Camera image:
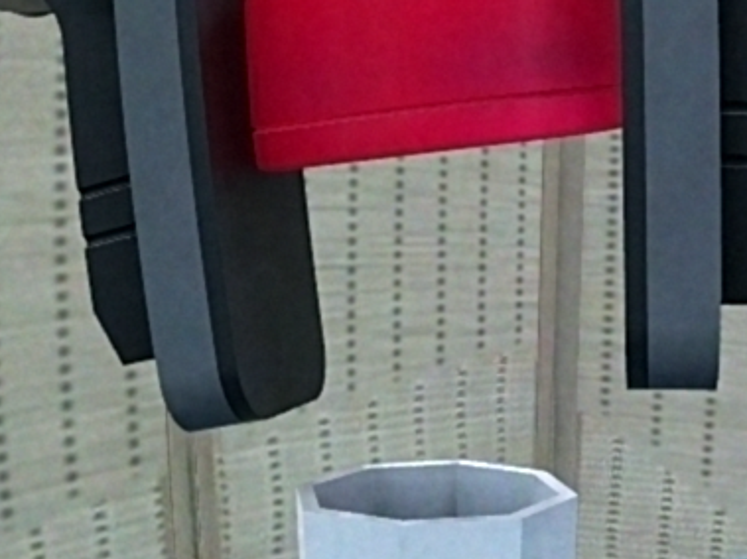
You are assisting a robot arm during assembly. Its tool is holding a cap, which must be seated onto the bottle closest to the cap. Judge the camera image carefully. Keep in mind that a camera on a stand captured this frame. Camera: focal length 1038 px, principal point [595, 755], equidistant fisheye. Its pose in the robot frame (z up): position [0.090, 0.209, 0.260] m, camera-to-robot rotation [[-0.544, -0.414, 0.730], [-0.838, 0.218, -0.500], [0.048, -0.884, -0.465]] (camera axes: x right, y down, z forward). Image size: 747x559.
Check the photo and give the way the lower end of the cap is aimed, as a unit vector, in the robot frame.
[0.09, -0.19, -0.98]
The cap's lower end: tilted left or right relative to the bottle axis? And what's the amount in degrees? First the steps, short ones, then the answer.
Lower end at [444, 139]
10 mm back along its center line: [433, 24]
If it were straight, that would be at [449, 26]
The difference has a component of 16.5 px left
At about 12.42 px/mm, that's 16.5 / 12.42 = 1.3 mm
Its top leans asin(1.3 / 10) = 7° that way, so its lower end points right
=> Right, 7 degrees
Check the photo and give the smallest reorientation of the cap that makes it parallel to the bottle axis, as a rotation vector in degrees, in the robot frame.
[11, 5, 0]
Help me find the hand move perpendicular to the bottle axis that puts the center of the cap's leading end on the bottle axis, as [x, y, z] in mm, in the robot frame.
[0.4, 0.3, 0.0]
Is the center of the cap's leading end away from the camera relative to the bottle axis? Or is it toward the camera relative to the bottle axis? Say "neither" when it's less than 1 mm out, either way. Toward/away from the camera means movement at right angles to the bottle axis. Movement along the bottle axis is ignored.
neither
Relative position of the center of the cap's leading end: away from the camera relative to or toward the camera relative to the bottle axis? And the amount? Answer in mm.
Toward, 0.2 mm
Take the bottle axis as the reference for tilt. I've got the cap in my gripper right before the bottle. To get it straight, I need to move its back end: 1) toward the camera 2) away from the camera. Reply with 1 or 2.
2
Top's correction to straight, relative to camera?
9° away from the camera.
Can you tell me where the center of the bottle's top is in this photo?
[433, 488]
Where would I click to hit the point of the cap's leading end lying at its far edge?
[441, 130]
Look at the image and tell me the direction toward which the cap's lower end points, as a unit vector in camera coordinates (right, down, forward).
[0.06, 0.78, 0.62]
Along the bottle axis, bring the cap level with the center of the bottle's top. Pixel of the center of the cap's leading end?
[438, 489]
